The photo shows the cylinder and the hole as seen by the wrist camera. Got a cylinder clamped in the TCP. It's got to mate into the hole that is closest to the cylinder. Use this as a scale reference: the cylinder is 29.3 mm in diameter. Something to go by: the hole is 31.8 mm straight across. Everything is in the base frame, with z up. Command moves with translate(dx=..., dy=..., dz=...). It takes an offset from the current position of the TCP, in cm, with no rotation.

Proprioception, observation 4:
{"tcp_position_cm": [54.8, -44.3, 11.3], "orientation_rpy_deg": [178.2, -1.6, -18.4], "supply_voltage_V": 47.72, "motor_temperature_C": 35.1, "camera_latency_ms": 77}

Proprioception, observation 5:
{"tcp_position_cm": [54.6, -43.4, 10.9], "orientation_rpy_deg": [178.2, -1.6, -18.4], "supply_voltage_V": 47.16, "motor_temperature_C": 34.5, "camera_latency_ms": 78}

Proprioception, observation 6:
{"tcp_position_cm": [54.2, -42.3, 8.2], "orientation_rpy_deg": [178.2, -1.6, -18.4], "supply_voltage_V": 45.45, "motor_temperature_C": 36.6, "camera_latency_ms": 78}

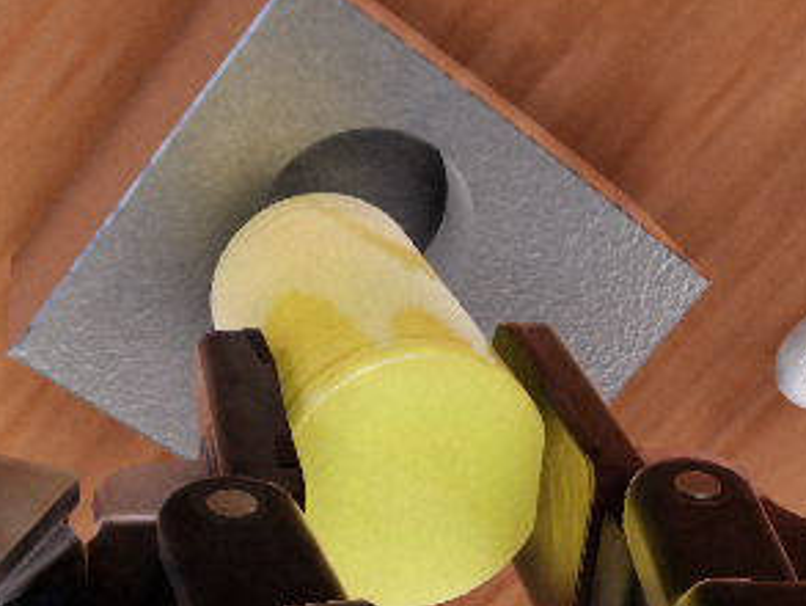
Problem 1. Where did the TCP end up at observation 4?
[54.8, -44.3, 11.3]

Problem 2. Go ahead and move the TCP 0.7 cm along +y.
translate(dx=0.0, dy=0.7, dz=0.0)
